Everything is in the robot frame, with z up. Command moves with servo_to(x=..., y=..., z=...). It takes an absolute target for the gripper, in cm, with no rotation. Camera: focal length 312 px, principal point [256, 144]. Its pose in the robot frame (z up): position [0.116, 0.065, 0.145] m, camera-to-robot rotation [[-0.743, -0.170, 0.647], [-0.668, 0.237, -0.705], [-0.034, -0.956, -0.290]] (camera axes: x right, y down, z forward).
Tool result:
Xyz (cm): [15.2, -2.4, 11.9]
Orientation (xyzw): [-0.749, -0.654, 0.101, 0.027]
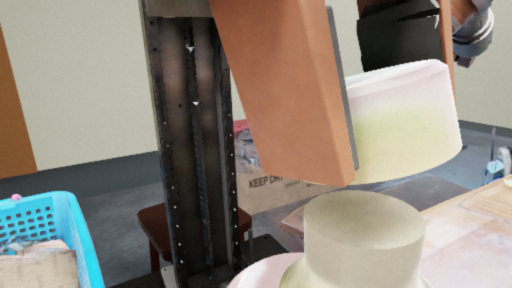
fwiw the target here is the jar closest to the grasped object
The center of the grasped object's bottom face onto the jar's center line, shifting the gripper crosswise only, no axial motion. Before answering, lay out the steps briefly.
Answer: Now at [15.2, -2.4, 11.9]
Move by [0.1, -0.1, 0.0]
x: 15.2 + 0.1 = 15.3
y: -2.4 - 0.1 = -2.5
z: 11.9 + 0.0 = 11.9
So: servo_to(x=15.3, y=-2.5, z=11.9)
